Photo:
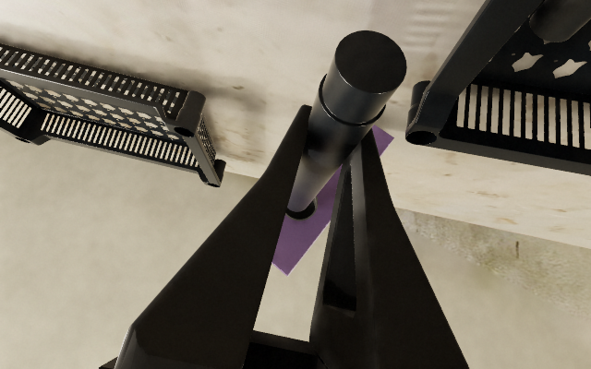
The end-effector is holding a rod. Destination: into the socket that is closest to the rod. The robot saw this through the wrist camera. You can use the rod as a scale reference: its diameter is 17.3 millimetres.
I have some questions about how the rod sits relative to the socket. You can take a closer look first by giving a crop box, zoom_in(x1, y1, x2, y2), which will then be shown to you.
zoom_in(250, 140, 350, 240)
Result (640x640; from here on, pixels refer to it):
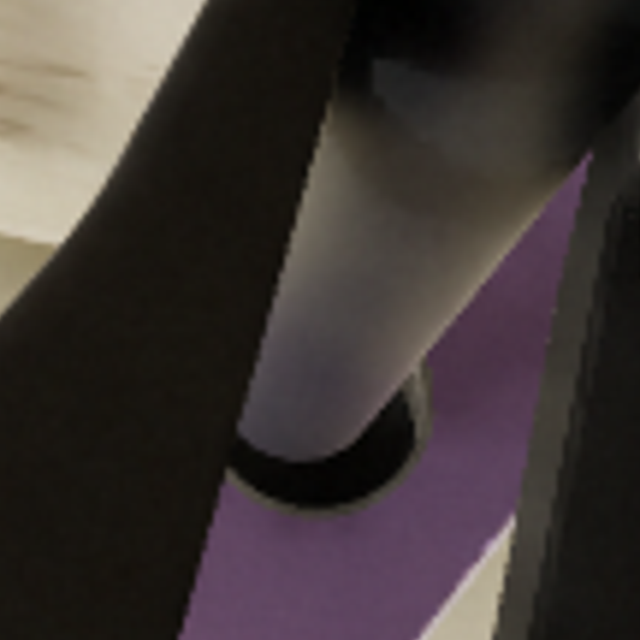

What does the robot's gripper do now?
Swing the rod's tail end 6.6° left and 3.1° up in the image, pivoting on its leading end. Then push it straight in.

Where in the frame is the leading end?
[298, 378]

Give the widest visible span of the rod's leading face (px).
166 px

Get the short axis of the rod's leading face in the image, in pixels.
161 px

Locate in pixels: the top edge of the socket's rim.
[315, 296]

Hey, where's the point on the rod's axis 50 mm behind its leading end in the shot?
[370, 244]

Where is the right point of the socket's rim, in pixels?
[425, 400]

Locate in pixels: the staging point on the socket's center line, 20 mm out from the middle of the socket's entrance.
[317, 348]

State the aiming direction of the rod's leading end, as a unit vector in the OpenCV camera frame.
[-0.11, 0.26, 0.96]

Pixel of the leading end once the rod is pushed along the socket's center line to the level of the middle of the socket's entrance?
[298, 393]
